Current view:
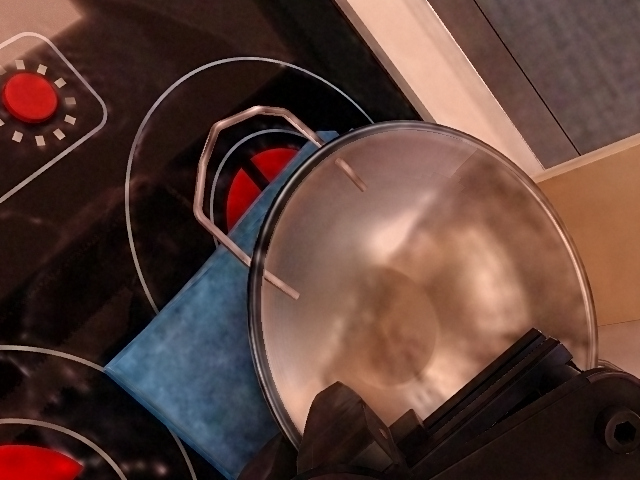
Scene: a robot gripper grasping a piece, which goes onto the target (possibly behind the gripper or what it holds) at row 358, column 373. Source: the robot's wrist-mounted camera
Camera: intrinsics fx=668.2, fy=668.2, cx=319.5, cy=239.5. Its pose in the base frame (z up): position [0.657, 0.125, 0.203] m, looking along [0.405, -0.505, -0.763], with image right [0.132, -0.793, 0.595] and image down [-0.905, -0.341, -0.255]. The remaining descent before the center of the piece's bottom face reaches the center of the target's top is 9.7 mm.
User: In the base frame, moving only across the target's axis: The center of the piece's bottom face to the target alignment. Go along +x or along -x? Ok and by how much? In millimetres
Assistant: 7 mm -x
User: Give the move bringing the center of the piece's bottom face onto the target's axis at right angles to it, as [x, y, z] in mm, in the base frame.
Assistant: [-6.8, -4.7, 0.0]
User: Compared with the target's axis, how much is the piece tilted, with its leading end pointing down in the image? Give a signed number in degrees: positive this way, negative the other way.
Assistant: -0.2
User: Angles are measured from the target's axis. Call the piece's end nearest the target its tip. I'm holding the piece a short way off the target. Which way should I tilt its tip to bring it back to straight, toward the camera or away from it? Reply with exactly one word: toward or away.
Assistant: toward
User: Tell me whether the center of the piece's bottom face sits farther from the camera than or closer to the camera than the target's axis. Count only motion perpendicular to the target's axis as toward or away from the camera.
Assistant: closer
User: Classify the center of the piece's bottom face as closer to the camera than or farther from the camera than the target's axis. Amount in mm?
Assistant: 2 mm closer
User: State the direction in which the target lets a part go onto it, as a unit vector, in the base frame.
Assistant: [0.00, 0.00, -1.00]
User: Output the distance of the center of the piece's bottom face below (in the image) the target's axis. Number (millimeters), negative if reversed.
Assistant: -8
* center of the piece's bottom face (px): (386, 325)
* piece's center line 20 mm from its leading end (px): (425, 316)
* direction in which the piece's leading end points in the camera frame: [-0.41, 0.23, 0.88]
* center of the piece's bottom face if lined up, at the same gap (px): (396, 353)
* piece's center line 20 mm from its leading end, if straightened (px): (438, 313)
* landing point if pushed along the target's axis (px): (363, 331)
